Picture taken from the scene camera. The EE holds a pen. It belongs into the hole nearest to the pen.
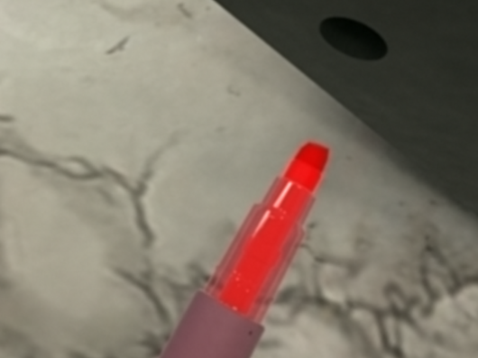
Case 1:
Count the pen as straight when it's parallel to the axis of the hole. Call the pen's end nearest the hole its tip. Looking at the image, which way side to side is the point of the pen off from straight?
Right
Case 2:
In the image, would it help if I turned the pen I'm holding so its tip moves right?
No
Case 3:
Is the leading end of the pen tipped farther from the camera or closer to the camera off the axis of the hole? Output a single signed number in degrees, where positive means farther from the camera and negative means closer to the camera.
-10
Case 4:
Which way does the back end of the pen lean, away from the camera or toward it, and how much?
Away from the camera, 10 degrees.
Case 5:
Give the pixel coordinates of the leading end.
[321, 141]
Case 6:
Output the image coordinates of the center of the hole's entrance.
[353, 39]
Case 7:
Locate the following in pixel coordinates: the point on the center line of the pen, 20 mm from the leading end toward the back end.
[254, 267]
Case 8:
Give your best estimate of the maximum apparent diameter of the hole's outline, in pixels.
73
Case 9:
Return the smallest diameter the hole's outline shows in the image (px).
36
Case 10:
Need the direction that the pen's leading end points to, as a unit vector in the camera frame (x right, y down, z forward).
[0.47, -0.83, 0.31]
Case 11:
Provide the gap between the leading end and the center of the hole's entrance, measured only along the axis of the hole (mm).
18.1
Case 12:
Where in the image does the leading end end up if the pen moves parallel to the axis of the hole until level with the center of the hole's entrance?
[363, 43]
